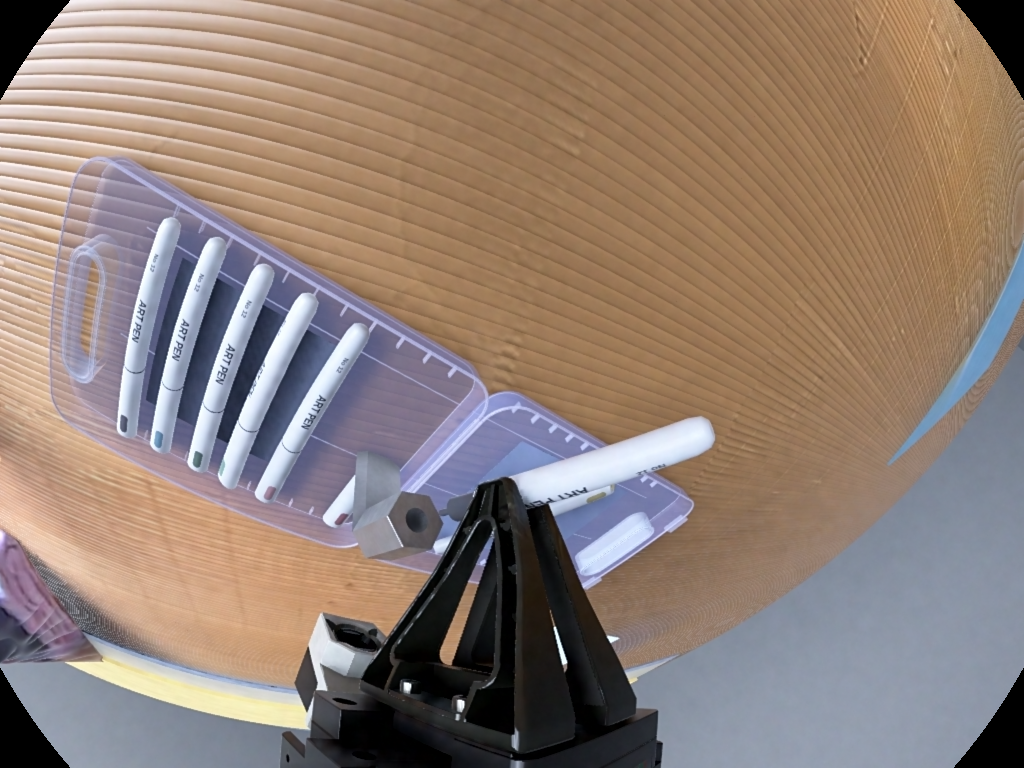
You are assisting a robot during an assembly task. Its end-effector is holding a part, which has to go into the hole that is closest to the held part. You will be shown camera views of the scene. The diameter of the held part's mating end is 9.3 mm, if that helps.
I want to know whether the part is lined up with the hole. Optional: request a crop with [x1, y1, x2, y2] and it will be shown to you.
[370, 470, 470, 570]
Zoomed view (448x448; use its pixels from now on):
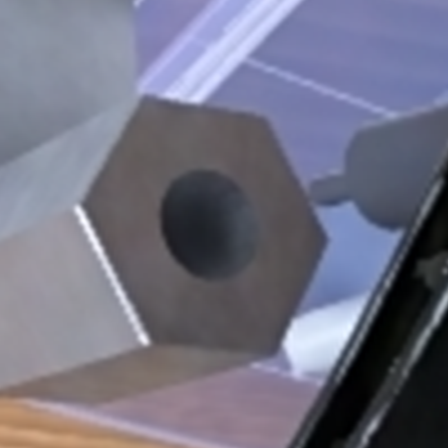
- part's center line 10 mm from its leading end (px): x=390, y=176
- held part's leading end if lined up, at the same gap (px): x=290, y=192
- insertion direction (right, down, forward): [-0.68, 0.46, 0.57]

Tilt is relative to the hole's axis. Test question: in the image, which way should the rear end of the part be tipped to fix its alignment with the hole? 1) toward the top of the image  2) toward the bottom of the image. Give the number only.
1

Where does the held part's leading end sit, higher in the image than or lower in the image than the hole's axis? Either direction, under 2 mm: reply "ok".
ok

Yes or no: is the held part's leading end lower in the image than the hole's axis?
yes
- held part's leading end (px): x=312, y=194
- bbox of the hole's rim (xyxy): [159, 168, 258, 281]

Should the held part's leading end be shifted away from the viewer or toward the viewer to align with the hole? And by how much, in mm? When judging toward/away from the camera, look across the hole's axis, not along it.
2 mm toward

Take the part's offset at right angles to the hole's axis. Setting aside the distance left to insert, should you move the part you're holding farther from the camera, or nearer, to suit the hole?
Nearer
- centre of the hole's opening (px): x=209, y=225
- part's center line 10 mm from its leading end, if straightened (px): x=381, y=166

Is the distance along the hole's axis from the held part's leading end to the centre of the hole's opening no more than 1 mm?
no

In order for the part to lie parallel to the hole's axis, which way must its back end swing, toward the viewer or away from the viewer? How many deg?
3° toward
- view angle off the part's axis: 41°
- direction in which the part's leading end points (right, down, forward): [-0.76, 0.36, 0.55]
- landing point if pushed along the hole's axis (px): x=230, y=227
